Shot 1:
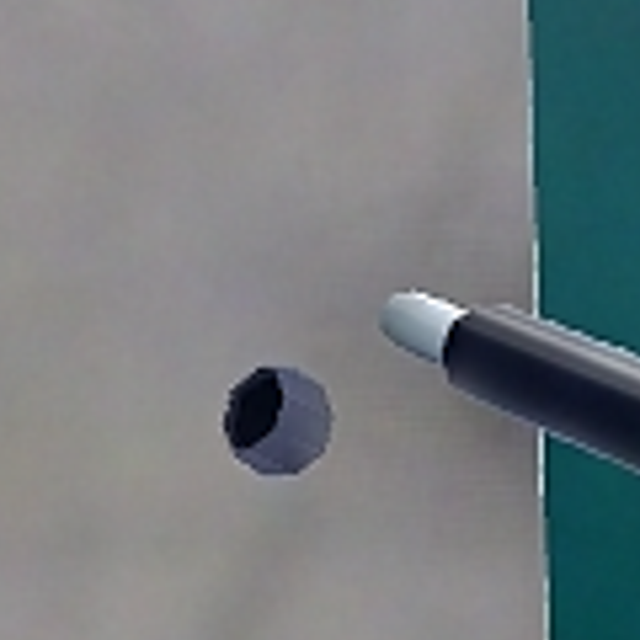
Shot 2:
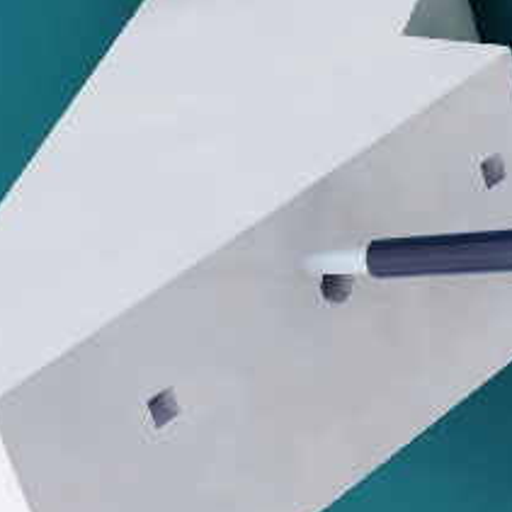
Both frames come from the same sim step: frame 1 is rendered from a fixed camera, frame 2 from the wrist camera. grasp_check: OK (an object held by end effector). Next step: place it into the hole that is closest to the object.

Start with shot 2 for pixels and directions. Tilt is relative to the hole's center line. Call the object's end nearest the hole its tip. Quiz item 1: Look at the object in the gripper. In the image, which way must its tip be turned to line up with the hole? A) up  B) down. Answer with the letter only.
A

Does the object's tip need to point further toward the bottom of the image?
No

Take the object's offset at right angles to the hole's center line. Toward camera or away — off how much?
7 mm toward the camera.

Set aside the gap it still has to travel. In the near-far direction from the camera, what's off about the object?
It's too near the camera.

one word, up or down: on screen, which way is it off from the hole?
up

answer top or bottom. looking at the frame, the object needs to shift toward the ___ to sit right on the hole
bottom

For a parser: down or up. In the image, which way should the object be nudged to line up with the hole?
down
